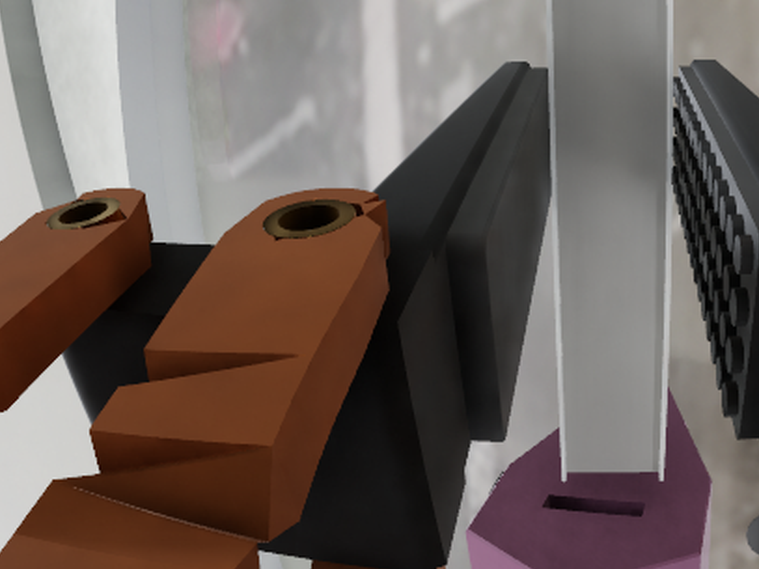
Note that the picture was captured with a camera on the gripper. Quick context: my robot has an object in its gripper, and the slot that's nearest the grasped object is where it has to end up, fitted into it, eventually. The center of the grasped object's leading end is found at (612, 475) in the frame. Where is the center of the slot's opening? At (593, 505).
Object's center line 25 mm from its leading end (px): (612, 366)
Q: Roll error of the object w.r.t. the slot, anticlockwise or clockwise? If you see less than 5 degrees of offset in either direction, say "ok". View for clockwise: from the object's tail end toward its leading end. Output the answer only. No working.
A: Anticlockwise
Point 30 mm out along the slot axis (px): (586, 376)
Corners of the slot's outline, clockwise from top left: (548, 494), (645, 502), (641, 516), (541, 507)
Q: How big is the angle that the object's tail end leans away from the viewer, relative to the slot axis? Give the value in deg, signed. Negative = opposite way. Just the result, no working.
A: -6
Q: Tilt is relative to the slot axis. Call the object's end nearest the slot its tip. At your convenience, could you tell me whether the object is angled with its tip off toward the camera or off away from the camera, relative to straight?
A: Away
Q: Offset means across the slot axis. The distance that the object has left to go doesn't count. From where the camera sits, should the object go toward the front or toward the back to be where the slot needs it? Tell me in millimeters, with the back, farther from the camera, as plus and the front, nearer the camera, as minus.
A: +4.4 mm
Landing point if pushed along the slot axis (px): (614, 516)
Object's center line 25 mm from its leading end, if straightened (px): (607, 360)
